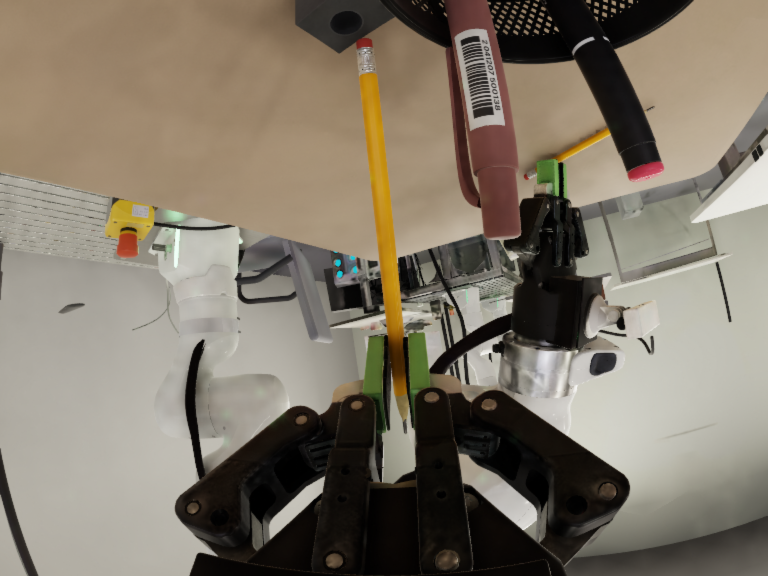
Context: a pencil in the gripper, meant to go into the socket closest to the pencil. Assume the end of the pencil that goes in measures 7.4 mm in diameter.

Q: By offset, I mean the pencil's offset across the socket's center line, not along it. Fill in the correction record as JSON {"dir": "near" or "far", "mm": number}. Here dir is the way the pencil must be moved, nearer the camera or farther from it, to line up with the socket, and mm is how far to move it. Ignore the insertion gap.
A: {"dir": "near", "mm": 9}

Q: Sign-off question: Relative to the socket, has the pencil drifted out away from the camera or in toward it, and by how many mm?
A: Out away from the camera, 9 mm

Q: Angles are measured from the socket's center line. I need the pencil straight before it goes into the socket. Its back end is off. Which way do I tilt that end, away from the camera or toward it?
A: Toward the camera.
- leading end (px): (363, 40)
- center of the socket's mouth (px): (346, 23)
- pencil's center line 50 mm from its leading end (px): (376, 152)
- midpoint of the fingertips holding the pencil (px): (397, 353)
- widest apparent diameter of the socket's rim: 32 px
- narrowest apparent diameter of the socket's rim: 23 px
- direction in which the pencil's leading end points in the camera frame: [-0.11, -0.96, -0.26]
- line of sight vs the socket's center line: 37°
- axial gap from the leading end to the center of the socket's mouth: 3 mm
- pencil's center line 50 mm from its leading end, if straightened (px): (381, 131)
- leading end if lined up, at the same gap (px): (346, 27)
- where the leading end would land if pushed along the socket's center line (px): (363, 36)
